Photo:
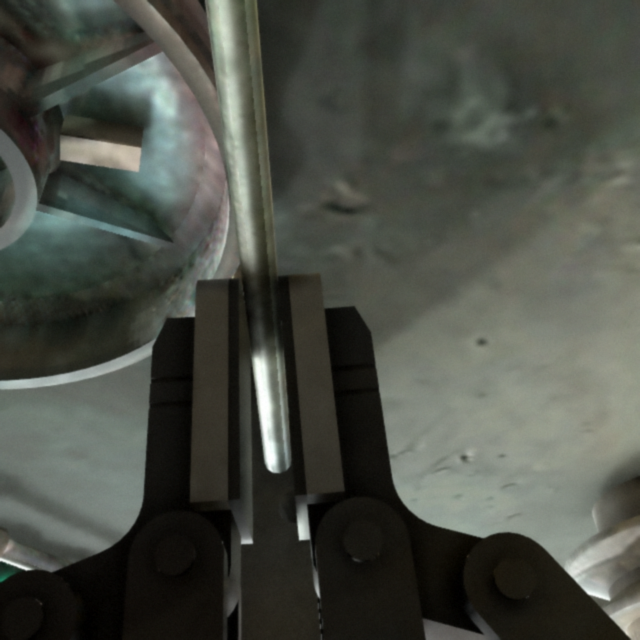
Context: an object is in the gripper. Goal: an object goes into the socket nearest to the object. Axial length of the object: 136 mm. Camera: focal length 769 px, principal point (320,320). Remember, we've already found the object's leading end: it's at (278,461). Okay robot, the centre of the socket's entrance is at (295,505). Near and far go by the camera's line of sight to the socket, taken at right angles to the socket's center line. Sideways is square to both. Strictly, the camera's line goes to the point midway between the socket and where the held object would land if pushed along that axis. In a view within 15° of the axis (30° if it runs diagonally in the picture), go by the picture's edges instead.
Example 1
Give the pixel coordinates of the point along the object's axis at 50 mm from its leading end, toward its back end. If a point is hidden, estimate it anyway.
(262,314)
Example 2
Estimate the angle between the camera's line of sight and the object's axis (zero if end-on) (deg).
29°
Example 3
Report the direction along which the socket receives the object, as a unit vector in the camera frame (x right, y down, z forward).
[0.16, 0.61, 0.78]
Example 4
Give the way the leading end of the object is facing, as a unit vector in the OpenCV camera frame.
[0.01, 0.64, 0.77]
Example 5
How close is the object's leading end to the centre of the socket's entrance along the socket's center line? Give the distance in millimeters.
19.8 mm
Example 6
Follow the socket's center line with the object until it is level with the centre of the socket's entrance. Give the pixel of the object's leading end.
(295,499)
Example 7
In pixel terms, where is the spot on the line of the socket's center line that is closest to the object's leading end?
(278,467)
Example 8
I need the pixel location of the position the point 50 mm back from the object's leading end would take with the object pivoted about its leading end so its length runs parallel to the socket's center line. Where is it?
(217,323)
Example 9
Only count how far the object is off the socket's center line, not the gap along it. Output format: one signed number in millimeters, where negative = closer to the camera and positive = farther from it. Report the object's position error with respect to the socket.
1.5
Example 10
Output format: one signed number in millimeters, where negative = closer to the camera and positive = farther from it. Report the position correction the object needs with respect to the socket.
-1.5
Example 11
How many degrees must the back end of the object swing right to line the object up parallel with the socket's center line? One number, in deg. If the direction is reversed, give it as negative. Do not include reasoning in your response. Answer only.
-9
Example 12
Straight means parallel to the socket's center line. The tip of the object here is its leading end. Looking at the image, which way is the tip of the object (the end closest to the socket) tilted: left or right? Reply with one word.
left
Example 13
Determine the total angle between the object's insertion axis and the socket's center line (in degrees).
9°
